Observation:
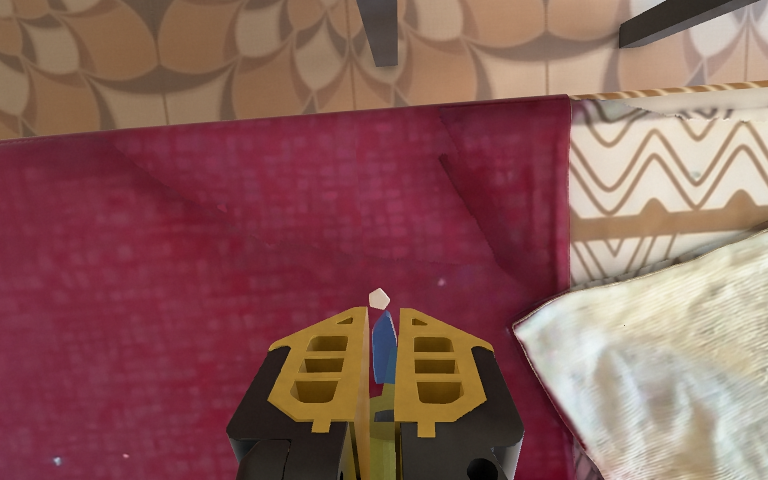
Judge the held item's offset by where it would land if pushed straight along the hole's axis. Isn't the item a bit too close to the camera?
Yes

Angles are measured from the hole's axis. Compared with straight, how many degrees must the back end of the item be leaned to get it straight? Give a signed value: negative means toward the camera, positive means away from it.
+23°

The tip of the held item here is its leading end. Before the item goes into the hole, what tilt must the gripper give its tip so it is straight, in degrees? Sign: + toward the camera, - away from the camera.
+23°

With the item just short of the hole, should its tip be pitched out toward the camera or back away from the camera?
Out toward the camera

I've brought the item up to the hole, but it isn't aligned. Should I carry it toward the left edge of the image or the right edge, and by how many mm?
The right edge, 2.4 mm

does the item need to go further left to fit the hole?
no

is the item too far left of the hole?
yes
